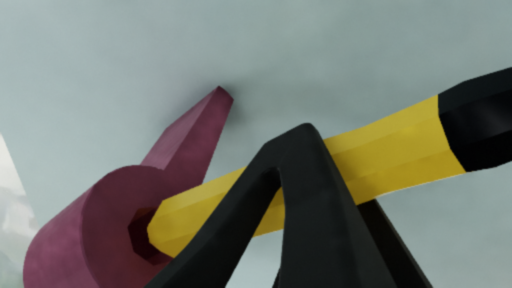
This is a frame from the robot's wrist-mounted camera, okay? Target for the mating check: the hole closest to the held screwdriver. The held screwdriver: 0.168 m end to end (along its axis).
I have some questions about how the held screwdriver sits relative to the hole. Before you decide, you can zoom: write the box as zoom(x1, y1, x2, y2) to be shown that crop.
zoom(90, 148, 230, 288)
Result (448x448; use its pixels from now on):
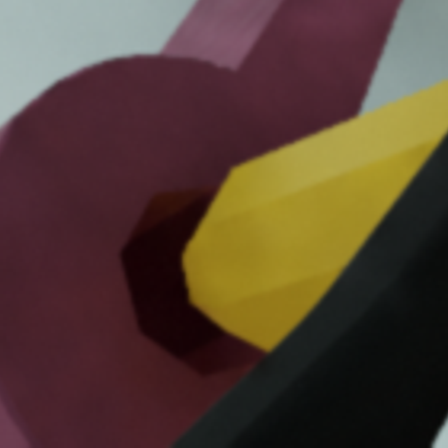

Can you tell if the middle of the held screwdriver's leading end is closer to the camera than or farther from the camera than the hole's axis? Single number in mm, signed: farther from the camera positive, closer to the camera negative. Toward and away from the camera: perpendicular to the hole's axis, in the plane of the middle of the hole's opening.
1.8

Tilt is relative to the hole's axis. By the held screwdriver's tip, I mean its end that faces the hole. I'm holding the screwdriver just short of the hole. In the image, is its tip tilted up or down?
Up

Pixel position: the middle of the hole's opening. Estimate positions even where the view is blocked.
[210, 277]

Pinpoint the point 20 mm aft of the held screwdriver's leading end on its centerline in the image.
[358, 227]

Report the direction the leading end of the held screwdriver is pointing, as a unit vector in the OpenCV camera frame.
[-0.73, 0.33, 0.61]

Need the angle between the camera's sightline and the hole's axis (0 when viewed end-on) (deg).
37°

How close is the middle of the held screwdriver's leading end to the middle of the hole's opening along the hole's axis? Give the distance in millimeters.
1.0 mm

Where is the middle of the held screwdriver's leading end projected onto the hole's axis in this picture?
[216, 274]

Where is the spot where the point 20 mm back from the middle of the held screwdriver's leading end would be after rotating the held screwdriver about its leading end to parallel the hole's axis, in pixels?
[349, 204]

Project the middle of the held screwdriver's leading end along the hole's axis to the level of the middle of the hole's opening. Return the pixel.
[225, 274]
